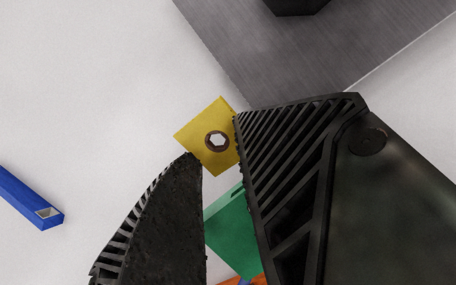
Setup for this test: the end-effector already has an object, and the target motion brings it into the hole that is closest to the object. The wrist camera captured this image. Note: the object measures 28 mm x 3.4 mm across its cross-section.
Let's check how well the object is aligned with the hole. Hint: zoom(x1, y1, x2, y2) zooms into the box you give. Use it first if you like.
zoom(200, 100, 330, 230)
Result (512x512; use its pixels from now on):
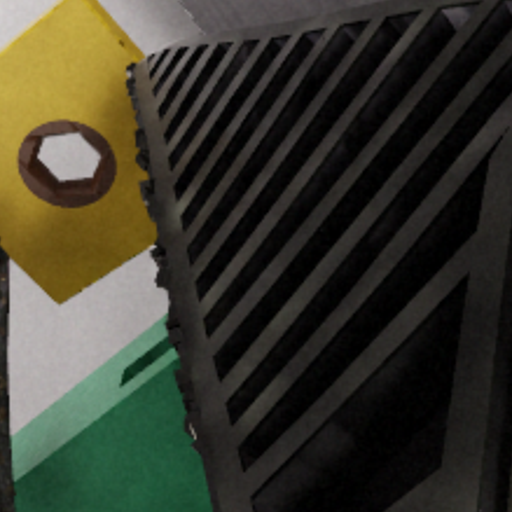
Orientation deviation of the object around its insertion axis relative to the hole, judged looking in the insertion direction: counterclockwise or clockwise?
clockwise
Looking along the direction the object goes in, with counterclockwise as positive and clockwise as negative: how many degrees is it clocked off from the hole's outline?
-6°
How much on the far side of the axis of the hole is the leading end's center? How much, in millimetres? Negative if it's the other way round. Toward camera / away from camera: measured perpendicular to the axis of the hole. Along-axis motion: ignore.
6.8
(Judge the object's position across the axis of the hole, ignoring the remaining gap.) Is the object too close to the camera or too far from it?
Too far
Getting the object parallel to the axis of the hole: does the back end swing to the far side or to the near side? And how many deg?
far side, 10 degrees
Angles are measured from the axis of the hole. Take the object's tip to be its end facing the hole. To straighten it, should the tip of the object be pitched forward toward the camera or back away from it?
The tip should be pitched forward toward the camera.
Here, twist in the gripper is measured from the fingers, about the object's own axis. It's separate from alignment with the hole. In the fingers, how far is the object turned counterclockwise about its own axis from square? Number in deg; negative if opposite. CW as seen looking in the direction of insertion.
-1
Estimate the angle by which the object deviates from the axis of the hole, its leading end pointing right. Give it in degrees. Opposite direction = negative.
-1
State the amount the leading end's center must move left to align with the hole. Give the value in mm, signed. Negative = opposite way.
-0.2
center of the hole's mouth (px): [214, 307]
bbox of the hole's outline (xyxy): [119, 220, 318, 388]
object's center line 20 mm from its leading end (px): [32, 119]
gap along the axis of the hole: 8.8 mm
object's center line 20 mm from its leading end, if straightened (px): [28, 118]
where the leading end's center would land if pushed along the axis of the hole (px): [200, 294]
